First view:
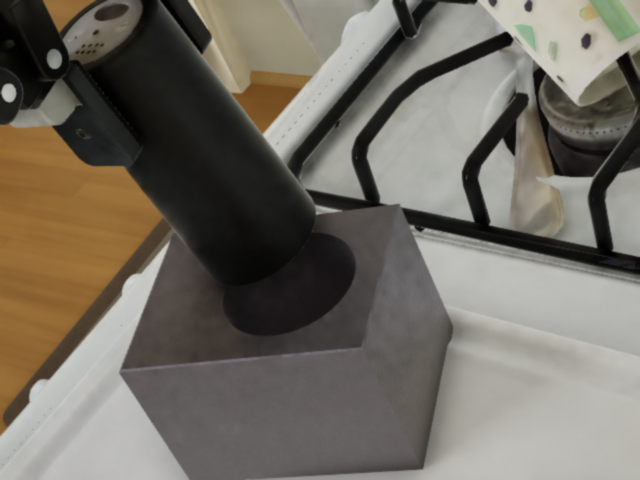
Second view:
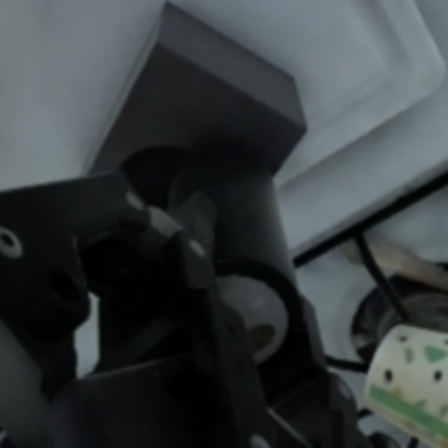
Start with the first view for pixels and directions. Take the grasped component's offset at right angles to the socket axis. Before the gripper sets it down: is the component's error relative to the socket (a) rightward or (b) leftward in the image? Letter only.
b
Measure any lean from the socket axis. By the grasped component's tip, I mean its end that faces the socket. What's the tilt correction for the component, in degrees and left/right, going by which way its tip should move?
8.5° left
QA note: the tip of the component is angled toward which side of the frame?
Right
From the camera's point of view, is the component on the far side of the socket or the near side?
The far side
